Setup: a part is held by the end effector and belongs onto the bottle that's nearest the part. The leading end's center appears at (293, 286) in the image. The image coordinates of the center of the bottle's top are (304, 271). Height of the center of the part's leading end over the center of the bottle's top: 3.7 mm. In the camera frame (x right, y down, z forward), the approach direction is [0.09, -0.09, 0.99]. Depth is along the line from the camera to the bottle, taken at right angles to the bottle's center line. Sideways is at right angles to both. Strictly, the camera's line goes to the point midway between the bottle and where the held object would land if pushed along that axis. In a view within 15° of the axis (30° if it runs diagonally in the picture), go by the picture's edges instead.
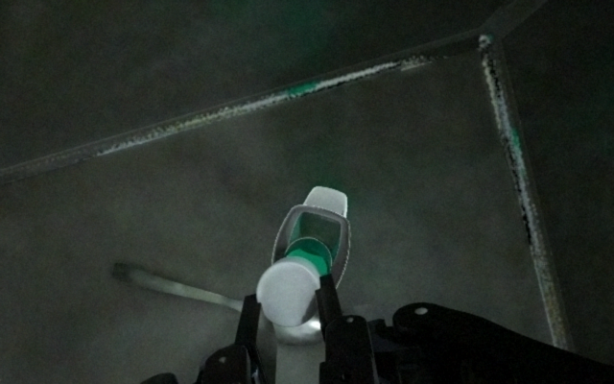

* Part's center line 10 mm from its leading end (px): (290, 290)
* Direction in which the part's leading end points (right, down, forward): [0.08, 0.04, 1.00]
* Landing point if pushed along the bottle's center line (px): (294, 283)
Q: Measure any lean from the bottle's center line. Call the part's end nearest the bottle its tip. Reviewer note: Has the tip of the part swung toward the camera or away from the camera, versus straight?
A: The tip has swung 7° away from the camera.
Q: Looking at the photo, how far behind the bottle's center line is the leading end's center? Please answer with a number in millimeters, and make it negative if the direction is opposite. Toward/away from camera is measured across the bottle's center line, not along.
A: 6.1
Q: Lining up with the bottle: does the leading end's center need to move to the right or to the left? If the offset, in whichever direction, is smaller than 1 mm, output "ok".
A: Right
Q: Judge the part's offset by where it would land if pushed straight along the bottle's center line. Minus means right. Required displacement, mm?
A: -1.8 mm
